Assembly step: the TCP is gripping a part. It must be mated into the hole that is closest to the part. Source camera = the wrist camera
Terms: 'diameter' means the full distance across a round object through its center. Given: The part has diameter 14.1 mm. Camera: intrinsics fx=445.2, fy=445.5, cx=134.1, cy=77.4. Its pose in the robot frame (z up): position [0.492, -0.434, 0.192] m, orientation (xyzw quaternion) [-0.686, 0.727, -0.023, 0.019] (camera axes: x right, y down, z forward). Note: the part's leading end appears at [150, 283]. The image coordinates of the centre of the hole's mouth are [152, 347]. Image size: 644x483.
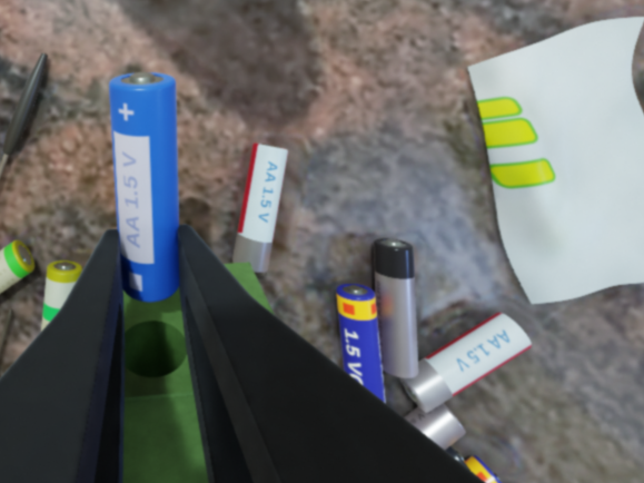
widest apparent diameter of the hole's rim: 69 px
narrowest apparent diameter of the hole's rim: 56 px
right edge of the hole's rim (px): [186, 345]
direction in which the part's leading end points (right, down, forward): [0.04, 0.97, 0.23]
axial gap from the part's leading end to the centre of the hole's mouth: 18.5 mm
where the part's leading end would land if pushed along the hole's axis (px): [153, 348]

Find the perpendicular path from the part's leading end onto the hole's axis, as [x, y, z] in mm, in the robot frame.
[0.1, 0.3, -0.5]

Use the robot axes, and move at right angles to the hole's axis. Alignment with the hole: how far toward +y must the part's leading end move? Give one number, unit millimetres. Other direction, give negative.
0.3

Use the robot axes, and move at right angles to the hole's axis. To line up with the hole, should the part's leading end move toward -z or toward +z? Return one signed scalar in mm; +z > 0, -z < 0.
-0.5

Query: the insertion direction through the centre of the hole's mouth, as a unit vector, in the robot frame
[-0.96, 0.00, -0.29]

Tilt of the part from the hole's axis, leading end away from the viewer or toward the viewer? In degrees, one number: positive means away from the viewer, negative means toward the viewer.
0.2

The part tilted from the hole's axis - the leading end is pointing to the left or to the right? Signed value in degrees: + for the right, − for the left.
-0.6
